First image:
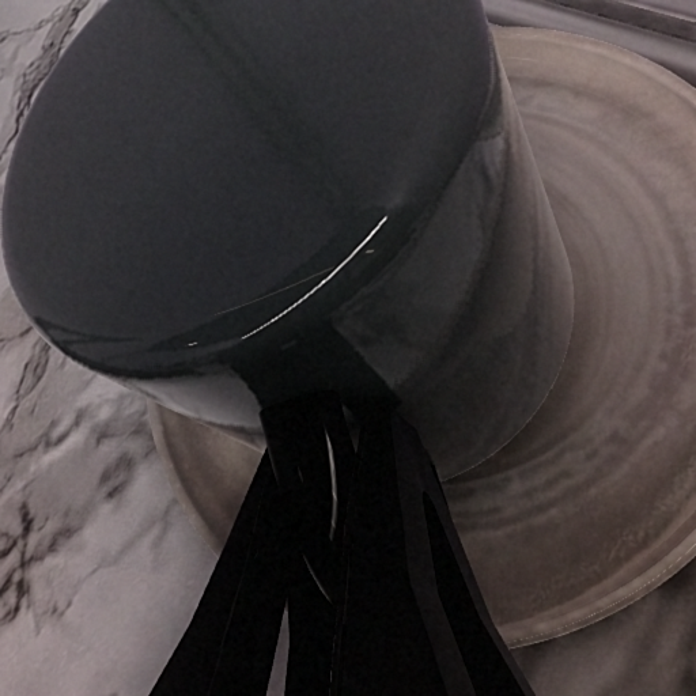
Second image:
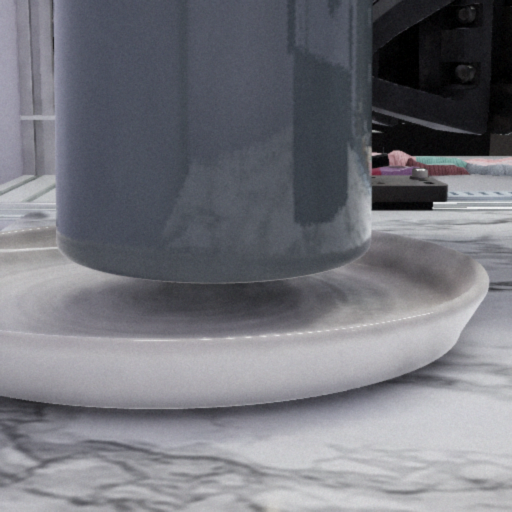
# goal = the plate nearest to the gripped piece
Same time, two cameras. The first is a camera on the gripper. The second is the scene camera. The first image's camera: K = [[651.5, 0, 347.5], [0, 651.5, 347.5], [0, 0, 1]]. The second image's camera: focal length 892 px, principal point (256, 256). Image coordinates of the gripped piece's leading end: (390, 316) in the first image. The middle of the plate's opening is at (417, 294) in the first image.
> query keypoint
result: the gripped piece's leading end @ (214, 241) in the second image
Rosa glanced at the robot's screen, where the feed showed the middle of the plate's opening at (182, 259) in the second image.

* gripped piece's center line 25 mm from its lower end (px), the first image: (354, 276)
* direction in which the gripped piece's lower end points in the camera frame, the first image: [0.40, 0.34, 0.85]
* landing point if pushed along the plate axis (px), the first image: (396, 323)
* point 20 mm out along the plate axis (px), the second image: (181, 195)
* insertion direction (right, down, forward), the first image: [0.35, 0.31, 0.88]
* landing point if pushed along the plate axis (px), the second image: (215, 259)
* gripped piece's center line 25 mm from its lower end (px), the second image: (214, 161)

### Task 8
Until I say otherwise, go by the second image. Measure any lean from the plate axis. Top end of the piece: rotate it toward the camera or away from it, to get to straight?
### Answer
Away

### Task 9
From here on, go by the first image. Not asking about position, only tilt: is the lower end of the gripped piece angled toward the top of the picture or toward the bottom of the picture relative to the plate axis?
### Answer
down

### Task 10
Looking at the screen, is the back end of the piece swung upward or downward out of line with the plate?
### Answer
upward
